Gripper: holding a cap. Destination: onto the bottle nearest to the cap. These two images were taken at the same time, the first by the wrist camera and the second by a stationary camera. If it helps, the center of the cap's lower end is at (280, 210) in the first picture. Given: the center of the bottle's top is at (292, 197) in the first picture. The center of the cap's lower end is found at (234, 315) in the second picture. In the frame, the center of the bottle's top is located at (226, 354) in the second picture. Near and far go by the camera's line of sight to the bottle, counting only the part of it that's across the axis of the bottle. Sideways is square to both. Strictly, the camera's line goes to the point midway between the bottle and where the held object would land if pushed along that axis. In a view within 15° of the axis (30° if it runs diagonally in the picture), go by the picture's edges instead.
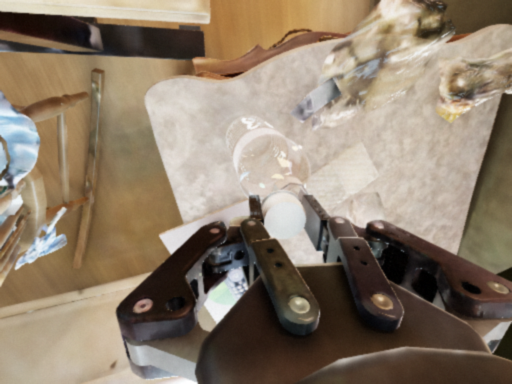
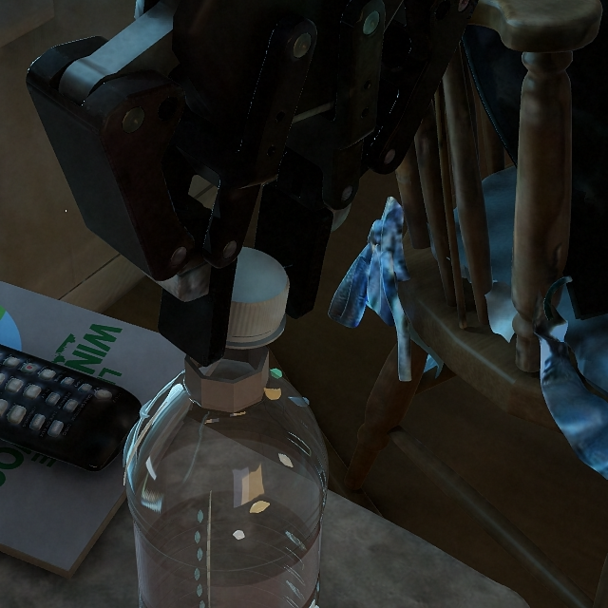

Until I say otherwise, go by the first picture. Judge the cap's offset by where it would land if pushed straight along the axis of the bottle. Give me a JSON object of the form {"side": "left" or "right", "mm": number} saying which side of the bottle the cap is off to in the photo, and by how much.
{"side": "left", "mm": 11}
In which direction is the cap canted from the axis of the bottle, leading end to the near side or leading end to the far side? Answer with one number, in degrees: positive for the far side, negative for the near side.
7
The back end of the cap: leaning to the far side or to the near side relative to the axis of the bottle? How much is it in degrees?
Near side, 7°
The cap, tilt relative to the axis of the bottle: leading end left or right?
Right
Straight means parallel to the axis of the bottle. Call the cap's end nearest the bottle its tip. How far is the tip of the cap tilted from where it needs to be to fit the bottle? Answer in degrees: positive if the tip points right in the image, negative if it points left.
+4°
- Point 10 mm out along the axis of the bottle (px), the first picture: (296, 204)
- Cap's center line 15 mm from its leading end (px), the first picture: (284, 220)
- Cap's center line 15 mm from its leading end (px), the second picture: (240, 275)
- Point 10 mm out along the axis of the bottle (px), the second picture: (226, 328)
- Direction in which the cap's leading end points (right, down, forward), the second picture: [-0.16, 0.78, 0.61]
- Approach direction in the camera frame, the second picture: [-0.04, 0.76, 0.65]
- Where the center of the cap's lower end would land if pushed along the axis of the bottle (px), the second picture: (234, 328)
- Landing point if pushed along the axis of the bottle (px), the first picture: (278, 206)
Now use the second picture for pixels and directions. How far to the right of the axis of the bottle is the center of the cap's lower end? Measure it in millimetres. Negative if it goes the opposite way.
2
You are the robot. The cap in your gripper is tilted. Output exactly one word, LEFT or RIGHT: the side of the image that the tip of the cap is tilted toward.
LEFT
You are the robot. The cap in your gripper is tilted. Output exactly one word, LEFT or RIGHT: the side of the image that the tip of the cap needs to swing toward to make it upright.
RIGHT
